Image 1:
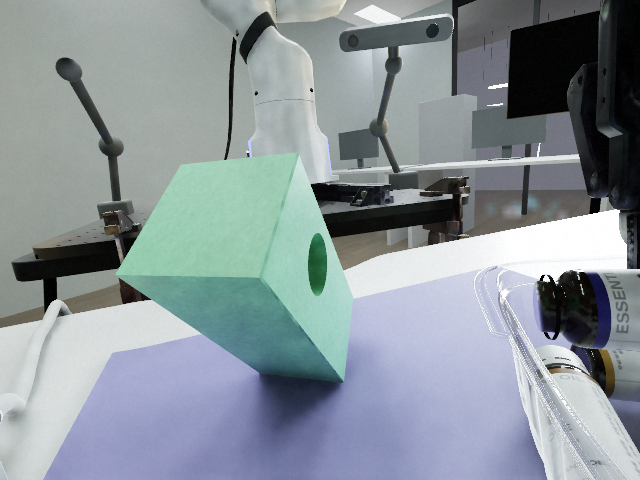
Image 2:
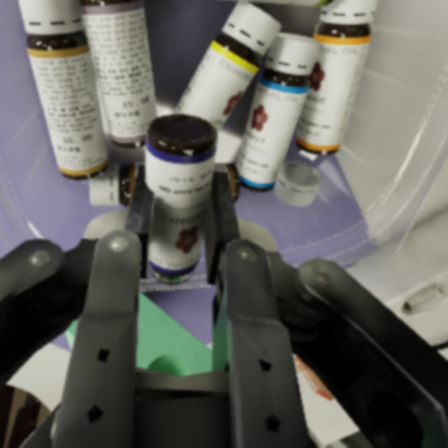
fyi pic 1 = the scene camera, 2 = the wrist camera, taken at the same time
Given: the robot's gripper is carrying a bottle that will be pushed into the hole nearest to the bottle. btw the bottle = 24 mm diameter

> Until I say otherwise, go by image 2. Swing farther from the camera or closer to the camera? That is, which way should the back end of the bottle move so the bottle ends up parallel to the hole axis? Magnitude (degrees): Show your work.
If it were straight, the bottle would be seen about 40° from end-on
It's seen about 39° from end-on
Its back end leans 40 - 39 = 1° closer to the camera, so its leading end points farther from the camera
Final answer: 1° farther
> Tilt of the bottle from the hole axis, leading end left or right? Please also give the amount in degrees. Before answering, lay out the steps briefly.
Leading end at [171, 268]
50 mm back along its center line: [178, 177]
If it were straight, that would be at [169, 176]
The difference has a component of 8.9 px right
At about 2.75 px/mm, that's 8.9 / 2.75 = 3.2 mm
Its back end leans asin(3.2 / 50) = 4° that way, so its leading end points left
Final answer: 4° left
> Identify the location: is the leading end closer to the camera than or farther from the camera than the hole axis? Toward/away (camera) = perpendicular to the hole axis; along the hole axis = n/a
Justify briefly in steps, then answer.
Image 2: leading end at [171, 268], hole at [167, 378]
Image 1: leading end at [539, 306], hole at [318, 264]
Let g be the gap along the axis, d the offset away from image 2's camera, and s the offset to the right in image 2
s ≈ 4.2 mm
In image 2 it looks 41.5 mm out along the axis: 0.4 g + 0.92 d - 0.02 s = 41.5
In image 1 it looks 71.4 mm out along the axis: 0.95 g + 0.07 d - 0.3 s = 71.4
Solving: g = 75.6 mm, d = 12.3 mm
Final answer: Farther
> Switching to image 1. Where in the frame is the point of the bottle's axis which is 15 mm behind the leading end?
[596, 308]
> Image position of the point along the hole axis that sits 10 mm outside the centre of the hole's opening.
[342, 264]
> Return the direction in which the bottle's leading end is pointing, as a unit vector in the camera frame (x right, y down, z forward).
[-0.93, 0.03, 0.36]
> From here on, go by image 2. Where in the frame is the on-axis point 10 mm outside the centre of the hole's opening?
[166, 369]
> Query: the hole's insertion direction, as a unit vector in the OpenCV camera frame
[0.00, 0.84, 0.55]
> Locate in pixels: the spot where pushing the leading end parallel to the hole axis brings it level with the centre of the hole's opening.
[173, 354]
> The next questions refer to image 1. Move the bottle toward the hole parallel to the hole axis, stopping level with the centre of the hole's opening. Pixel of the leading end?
[317, 297]
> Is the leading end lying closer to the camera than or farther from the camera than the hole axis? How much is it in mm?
0.7 mm closer
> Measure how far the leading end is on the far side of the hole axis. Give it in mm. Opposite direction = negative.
-0.7
